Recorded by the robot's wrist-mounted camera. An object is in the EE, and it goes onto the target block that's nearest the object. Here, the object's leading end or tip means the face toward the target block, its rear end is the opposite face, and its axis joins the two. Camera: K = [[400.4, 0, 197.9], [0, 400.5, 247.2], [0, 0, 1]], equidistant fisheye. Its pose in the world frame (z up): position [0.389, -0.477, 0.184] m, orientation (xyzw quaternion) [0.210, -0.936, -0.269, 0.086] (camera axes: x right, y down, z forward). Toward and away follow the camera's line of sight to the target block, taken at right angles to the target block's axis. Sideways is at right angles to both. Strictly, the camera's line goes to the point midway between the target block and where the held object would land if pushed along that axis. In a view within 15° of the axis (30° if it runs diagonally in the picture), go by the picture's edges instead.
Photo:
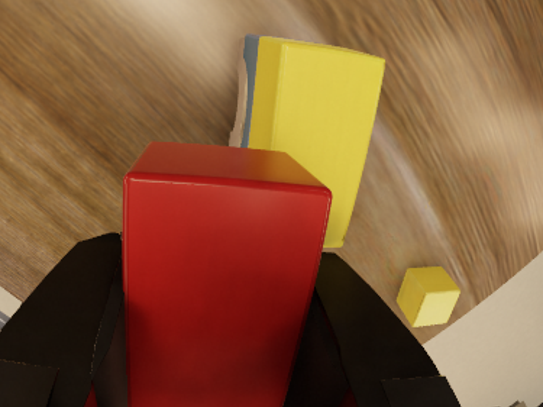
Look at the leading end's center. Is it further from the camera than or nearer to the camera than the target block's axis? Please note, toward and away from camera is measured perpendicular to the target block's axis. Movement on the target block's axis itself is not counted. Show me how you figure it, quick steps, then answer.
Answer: Leading end at (207, 273), target block at (320, 157)
Gap along the axis ≈ 23.9 mm
Pushed straight on, it lands at (202, 224)
Its miss has a component of 14.1 px further from the camera
Scale that way ≈ 3.18 px/mm
Offset = 14.1 / 3.18 = 4.4 mm
So: Further
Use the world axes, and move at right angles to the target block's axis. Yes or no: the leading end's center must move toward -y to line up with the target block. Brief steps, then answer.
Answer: Move to the right ≈ 38.5 mm, along [-0.62, -0.79, 0.00]
Move further from the camera ≈ -4.4 mm, along [-0.79, 0.62, 0.00]
y: 38.5 × -0.79 + -4.4 × 0.62 = -33.1 mm
So: Yes
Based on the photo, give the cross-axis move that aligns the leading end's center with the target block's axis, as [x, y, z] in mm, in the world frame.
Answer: [-20.3, -33.0, 0.0]
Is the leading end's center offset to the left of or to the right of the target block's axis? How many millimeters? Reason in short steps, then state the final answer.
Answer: Leading end at (207, 273), target block at (320, 157)
Gap along the axis ≈ 23.9 mm
Pushed straight on, it lands at (202, 224)
Its miss has a component of 136.7 px to the left
Scale that way ≈ 3.55 px/mm
Offset = 136.7 / 3.55 = 38.5 mm
So: 38.5 mm left
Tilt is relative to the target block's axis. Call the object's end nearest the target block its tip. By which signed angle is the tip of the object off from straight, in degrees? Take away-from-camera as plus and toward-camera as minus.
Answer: +9°
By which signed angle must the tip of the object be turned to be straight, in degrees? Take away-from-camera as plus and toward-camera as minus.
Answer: -9°
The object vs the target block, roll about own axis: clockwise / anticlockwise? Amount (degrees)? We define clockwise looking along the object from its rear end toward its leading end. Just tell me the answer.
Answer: 1 degree clockwise
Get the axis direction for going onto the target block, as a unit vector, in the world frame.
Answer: [0.00, 0.00, -1.00]
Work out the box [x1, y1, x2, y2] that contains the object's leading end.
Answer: [142, 140, 289, 373]
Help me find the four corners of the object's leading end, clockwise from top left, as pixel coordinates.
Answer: (147, 140), (289, 151), (252, 373), (142, 367)
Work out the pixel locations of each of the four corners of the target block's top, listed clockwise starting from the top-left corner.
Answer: (282, 40), (388, 59), (344, 250), (254, 248)
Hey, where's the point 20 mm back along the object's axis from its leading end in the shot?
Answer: (210, 321)
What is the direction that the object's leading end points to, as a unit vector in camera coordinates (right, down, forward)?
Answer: [-0.01, -0.40, 0.92]
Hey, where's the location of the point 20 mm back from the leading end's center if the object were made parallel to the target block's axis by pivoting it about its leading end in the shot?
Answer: (214, 333)
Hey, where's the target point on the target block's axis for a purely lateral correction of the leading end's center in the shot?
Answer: (353, 194)
